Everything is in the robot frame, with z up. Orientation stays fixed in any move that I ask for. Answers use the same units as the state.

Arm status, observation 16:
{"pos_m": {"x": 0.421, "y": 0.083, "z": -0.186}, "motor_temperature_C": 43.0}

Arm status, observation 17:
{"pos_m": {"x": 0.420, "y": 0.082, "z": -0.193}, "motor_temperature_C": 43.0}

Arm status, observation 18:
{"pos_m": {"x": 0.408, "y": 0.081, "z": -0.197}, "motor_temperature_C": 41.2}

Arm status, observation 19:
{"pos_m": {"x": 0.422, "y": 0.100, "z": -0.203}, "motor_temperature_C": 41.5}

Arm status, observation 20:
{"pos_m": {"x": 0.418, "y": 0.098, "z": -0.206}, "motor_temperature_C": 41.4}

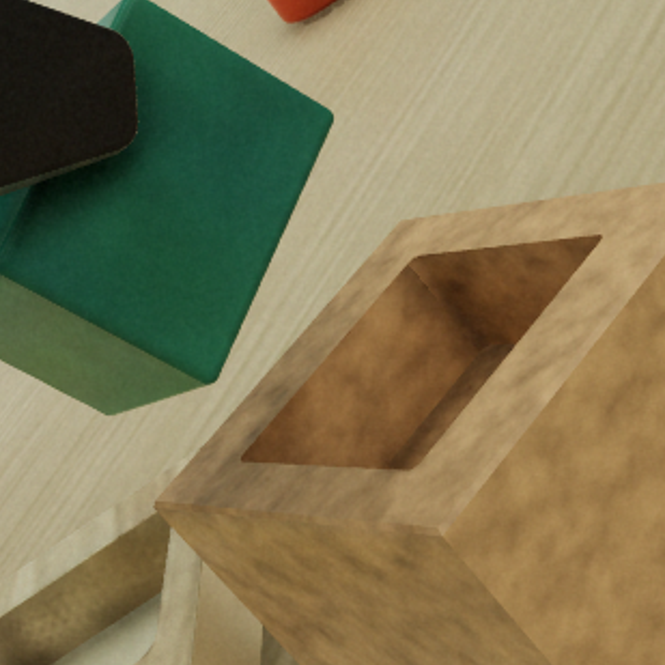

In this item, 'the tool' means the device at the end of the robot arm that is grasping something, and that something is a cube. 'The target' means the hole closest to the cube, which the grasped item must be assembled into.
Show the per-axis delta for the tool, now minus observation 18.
{"x": 0.010, "y": 0.017, "z": -0.009}

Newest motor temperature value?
41.4 C

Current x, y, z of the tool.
{"x": 0.418, "y": 0.098, "z": -0.206}

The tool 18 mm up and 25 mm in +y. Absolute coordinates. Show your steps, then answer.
Now at {"x": 0.418, "y": 0.098, "z": -0.206}
Move by {"x": 0.000, "y": 0.025, "z": 0.018}
x: 0.418 + 0.000 = 0.418
y: 0.098 + 0.025 = 0.123
z: -0.206 + 0.018 = -0.188
So: {"x": 0.418, "y": 0.123, "z": -0.188}

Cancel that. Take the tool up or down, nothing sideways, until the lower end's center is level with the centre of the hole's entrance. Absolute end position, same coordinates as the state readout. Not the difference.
{"x": 0.418, "y": 0.098, "z": -0.225}
